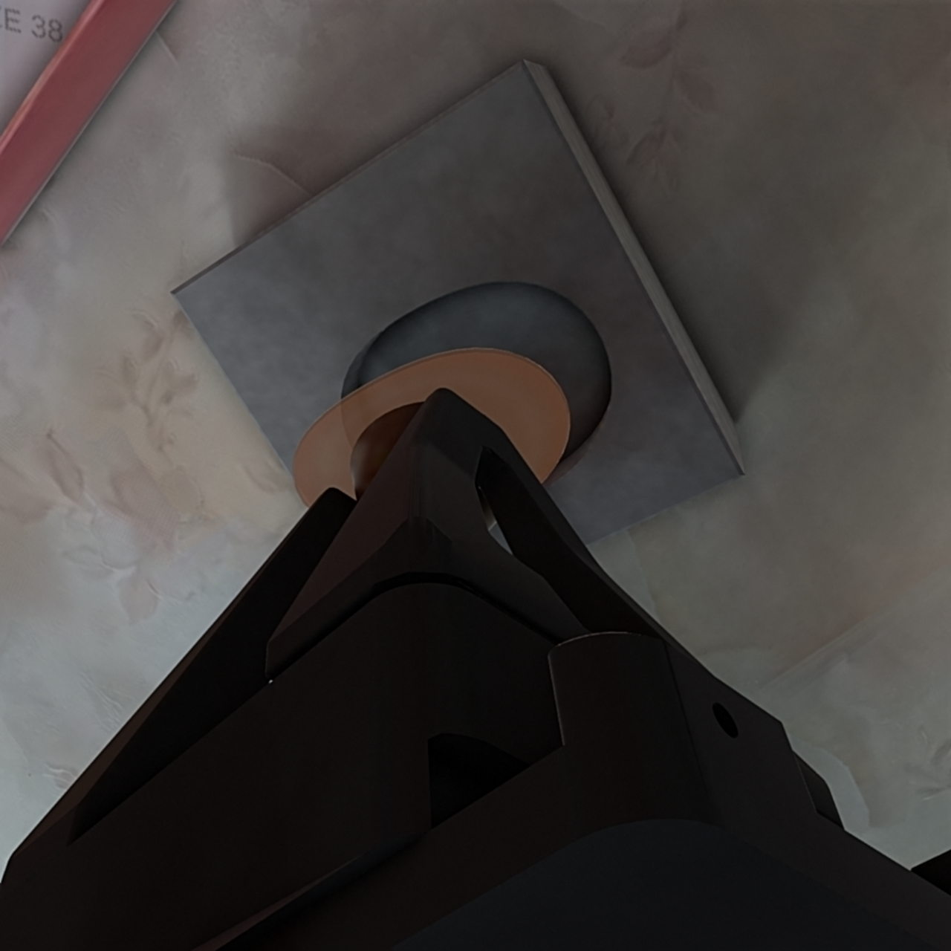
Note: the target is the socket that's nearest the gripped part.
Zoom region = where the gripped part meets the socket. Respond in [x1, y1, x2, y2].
[220, 190, 720, 690]
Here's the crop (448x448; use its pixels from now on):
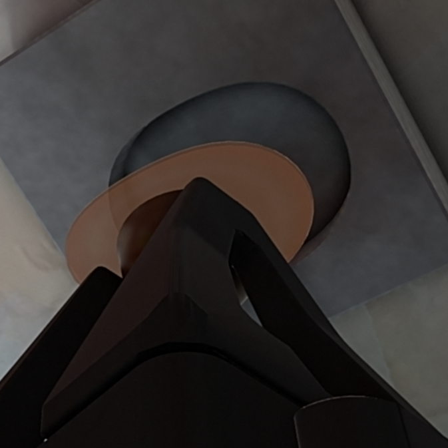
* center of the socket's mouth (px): [226, 187]
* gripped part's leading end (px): [189, 232]
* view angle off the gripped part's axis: 41 deg
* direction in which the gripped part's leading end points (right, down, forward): [-0.12, -0.67, 0.73]
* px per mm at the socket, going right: 4.9
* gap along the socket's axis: 10 mm
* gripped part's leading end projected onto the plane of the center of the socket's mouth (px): [200, 217]
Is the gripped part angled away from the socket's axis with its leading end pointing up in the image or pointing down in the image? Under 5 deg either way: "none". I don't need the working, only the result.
up
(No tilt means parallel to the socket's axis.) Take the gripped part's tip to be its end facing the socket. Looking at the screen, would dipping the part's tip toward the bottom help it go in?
Yes
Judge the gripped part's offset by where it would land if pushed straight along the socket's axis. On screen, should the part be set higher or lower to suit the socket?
higher
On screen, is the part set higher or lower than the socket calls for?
lower
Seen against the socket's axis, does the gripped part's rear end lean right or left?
right
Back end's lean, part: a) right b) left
a
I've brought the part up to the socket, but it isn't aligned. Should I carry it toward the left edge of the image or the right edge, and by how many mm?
The right edge, 5 mm
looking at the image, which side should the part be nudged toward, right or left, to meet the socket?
right
